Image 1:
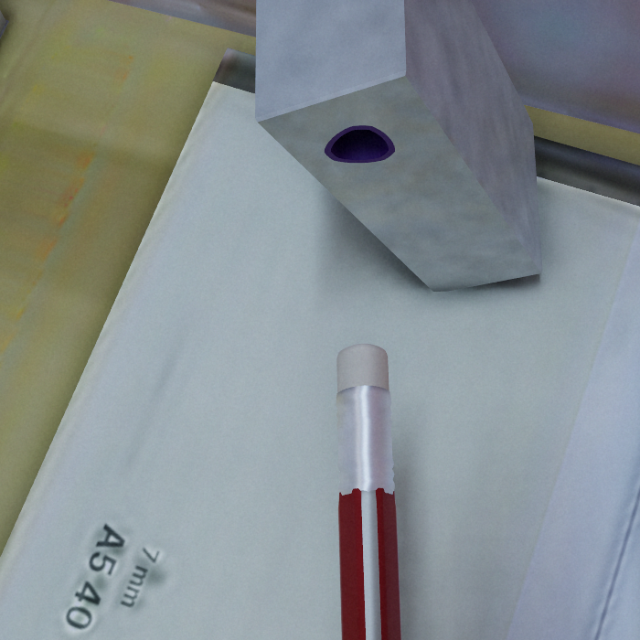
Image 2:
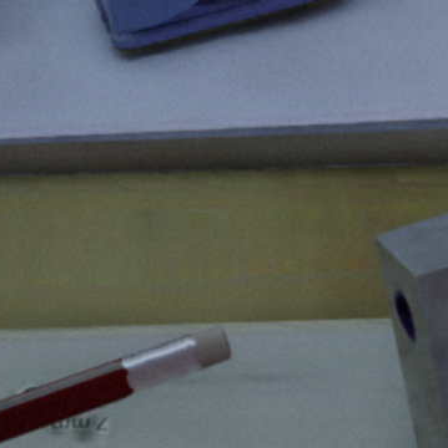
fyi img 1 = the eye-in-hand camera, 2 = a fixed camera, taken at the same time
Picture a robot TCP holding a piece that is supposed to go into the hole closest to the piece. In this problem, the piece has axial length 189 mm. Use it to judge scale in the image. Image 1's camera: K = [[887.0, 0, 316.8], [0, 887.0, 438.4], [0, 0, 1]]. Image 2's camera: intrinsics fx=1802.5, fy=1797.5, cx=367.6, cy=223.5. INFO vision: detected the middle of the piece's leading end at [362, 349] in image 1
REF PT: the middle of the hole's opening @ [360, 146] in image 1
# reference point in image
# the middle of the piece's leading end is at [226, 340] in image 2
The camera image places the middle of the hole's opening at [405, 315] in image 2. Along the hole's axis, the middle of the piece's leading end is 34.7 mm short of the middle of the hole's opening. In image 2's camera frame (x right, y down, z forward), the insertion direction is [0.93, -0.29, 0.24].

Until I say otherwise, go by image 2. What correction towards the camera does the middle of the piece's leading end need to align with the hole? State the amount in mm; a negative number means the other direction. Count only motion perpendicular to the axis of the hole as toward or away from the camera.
-6.7

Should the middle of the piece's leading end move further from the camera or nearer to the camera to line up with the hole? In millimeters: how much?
6.7 mm further

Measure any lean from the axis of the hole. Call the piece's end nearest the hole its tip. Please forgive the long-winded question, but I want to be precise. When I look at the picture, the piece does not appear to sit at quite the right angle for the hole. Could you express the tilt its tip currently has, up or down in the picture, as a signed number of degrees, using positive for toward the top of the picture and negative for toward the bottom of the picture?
+2°

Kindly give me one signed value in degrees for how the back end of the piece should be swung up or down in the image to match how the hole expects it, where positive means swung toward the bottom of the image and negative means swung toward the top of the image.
-2°

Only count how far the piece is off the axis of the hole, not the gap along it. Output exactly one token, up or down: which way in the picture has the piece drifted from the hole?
up
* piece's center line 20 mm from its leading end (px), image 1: [367, 501]
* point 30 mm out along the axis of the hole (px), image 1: [363, 337]
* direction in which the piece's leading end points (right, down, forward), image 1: [-0.02, -0.98, 0.20]
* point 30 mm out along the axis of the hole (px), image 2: [255, 364]
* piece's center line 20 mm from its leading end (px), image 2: [120, 377]
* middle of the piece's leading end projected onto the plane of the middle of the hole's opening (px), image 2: [403, 282]
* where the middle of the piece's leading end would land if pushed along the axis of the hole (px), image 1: [357, 111]
